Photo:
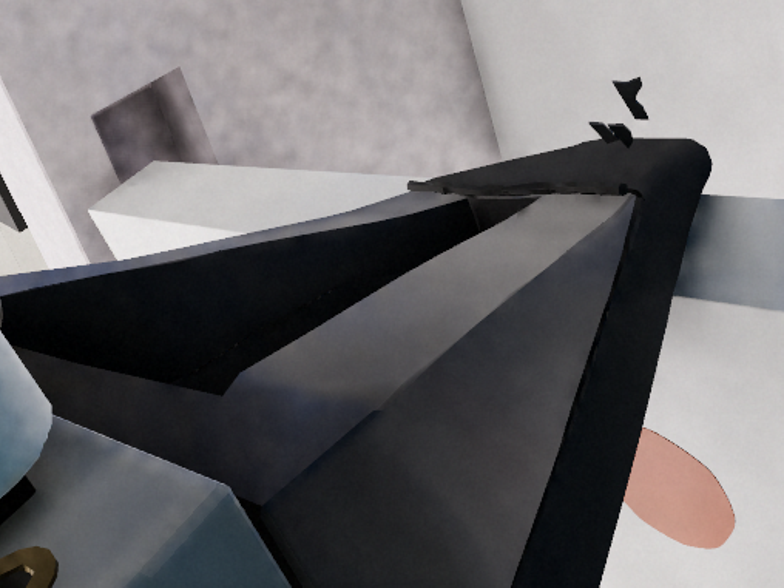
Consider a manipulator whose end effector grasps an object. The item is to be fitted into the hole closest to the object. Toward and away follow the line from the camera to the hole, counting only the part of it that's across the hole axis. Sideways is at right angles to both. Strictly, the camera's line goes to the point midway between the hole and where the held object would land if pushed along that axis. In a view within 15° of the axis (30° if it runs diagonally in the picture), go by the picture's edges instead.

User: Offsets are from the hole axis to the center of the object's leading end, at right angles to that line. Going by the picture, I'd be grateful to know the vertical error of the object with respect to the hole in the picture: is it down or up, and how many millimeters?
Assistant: Down, 14.3 mm

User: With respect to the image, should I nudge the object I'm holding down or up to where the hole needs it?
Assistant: up

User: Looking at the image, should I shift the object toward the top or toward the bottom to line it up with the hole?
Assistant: Shift it toward the top of the image.

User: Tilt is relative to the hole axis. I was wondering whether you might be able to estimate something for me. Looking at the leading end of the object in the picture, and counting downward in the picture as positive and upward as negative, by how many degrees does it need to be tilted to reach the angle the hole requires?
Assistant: -8°

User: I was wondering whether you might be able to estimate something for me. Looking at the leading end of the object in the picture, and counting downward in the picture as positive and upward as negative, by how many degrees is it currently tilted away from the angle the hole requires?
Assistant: +8°

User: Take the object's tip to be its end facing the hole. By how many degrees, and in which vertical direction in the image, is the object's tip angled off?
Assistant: 8° down

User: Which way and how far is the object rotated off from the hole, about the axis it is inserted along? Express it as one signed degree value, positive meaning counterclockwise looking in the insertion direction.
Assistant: +4°
